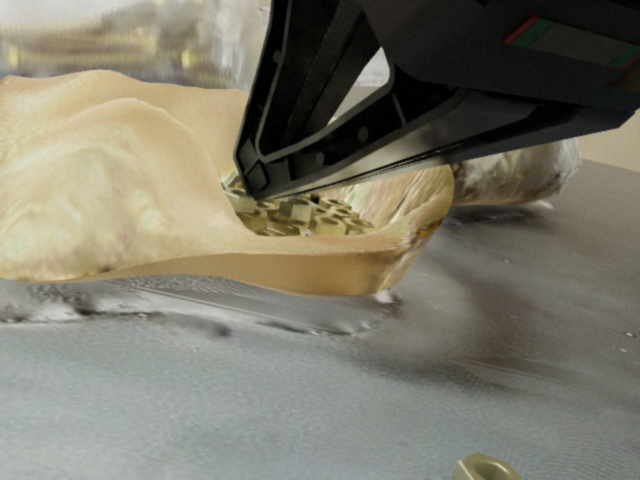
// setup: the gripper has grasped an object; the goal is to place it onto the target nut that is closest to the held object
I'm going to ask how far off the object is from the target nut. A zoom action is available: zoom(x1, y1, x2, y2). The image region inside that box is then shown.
zoom(220, 170, 320, 270)
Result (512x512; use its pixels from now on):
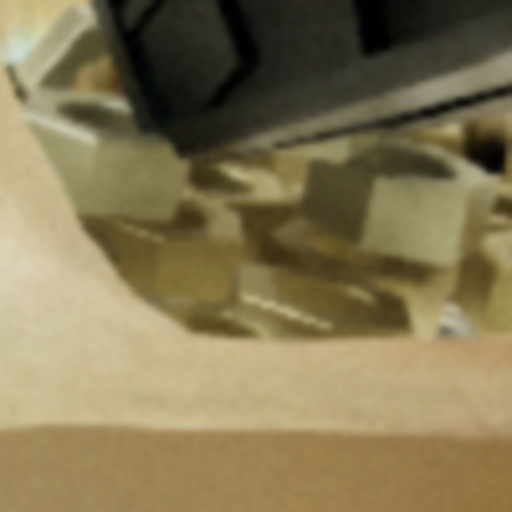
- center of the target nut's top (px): (326, 294)
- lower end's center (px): (283, 129)
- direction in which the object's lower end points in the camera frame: [-0.25, 0.91, 0.33]
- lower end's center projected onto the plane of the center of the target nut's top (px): (261, 224)

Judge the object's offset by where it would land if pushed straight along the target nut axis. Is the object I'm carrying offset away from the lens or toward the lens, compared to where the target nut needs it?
It's offset away from the lens.

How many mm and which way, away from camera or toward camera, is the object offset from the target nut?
9 mm away from the camera.

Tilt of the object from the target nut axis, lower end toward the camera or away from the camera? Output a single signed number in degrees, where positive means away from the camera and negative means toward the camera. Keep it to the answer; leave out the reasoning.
3

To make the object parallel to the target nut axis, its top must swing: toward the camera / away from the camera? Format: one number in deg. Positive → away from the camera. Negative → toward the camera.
3

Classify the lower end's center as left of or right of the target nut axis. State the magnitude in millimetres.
4 mm left

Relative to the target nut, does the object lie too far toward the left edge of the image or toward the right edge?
It lies too far toward the left edge.
